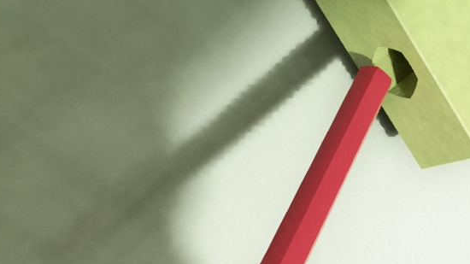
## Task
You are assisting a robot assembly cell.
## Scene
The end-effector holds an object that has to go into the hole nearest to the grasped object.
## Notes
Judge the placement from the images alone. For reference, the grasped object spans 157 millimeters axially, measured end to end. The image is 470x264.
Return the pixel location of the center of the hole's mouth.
[394, 72]
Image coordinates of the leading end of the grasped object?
[374, 78]
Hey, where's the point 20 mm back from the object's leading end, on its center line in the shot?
[341, 146]
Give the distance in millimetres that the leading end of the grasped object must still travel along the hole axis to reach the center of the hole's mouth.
3.1 mm
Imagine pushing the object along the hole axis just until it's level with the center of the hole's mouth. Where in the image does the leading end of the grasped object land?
[383, 71]
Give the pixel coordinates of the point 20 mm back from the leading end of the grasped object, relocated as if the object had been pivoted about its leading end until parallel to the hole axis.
[311, 126]
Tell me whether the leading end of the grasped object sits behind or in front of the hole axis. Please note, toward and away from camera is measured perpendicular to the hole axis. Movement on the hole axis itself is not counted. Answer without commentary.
behind
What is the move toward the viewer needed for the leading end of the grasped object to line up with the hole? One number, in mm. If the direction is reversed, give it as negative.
2.9
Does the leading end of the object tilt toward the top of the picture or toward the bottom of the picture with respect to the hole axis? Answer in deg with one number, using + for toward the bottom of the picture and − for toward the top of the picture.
-21
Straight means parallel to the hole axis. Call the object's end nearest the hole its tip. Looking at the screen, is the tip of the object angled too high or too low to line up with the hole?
Too high
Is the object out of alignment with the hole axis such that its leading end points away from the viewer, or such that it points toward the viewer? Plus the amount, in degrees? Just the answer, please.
8° away
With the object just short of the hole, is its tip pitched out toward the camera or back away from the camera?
Back away from the camera
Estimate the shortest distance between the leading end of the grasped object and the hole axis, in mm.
3.3
